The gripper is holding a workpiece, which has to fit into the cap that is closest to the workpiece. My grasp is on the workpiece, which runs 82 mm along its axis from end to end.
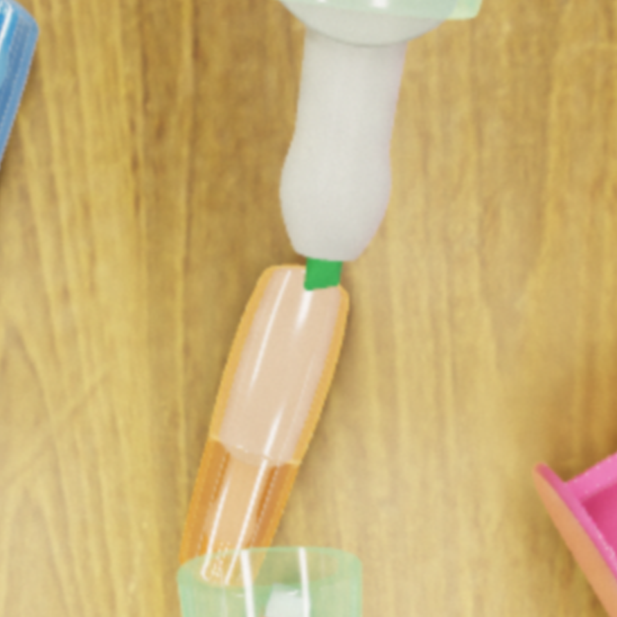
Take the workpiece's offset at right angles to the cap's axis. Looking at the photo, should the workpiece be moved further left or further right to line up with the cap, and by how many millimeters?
Further left, 8.5 mm

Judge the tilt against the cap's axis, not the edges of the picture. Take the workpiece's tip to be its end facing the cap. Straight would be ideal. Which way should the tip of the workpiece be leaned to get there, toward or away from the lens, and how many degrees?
Toward the lens, 13°

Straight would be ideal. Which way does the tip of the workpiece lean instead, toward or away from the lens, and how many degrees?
Away from the lens, 13°

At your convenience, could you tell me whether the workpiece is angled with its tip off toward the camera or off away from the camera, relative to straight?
Away

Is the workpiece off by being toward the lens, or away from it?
Away from the lens, 2.5 mm.

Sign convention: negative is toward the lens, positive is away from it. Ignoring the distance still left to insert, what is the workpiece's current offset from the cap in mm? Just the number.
2.5

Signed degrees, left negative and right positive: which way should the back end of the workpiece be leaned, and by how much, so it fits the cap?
-10°
